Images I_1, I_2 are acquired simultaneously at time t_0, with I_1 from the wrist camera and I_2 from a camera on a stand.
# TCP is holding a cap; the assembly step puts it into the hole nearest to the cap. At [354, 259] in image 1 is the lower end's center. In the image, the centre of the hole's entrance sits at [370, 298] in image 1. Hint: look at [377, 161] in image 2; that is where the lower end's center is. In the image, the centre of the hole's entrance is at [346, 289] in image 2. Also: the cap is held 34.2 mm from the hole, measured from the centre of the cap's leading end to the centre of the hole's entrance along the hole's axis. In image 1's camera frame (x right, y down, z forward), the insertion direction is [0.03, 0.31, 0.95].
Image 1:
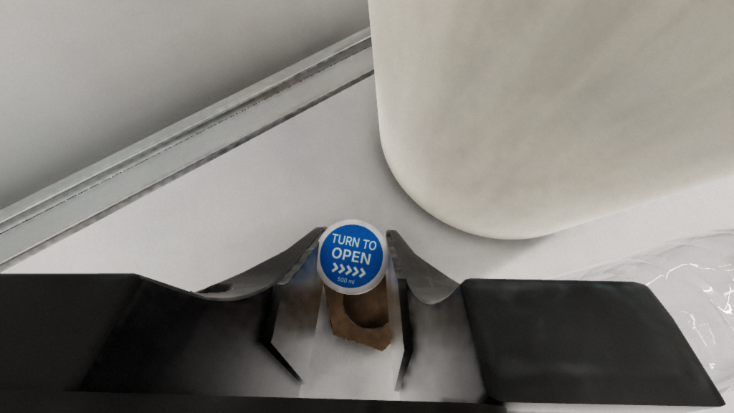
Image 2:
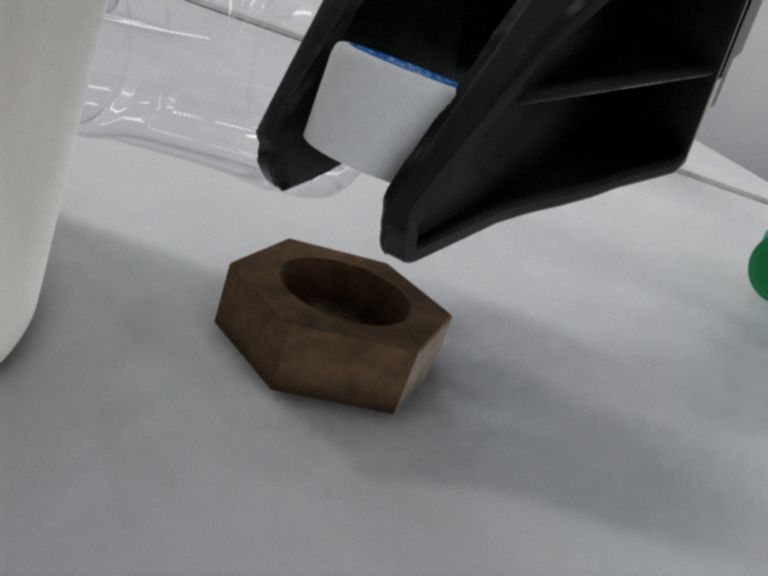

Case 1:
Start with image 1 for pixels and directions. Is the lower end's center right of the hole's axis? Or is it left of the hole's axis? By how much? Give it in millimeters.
left, 7 mm
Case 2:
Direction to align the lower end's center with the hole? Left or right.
right
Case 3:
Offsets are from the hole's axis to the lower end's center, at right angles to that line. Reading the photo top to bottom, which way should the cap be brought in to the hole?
Toward the bottom
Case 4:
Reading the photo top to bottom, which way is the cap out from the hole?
Toward the top
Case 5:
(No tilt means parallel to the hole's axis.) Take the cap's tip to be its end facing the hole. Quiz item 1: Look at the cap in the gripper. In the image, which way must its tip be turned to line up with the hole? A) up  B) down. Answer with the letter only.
B
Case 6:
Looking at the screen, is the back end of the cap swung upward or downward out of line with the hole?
downward
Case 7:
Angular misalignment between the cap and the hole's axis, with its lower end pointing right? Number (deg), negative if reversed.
0
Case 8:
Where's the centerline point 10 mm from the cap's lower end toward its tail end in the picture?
[352, 257]
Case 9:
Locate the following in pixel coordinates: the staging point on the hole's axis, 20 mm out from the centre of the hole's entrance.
[369, 296]
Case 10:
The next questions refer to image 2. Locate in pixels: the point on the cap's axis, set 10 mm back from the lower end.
[396, 111]
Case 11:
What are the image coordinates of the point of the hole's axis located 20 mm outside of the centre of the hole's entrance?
[373, 209]
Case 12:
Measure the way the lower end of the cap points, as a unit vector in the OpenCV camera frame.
[-0.35, 0.88, 0.33]
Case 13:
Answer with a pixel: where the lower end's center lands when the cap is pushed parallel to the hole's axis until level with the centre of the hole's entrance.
[326, 315]
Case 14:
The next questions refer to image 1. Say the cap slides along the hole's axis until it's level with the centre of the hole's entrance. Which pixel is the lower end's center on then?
[358, 269]
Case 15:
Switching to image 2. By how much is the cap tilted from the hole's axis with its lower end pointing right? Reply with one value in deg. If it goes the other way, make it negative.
-2
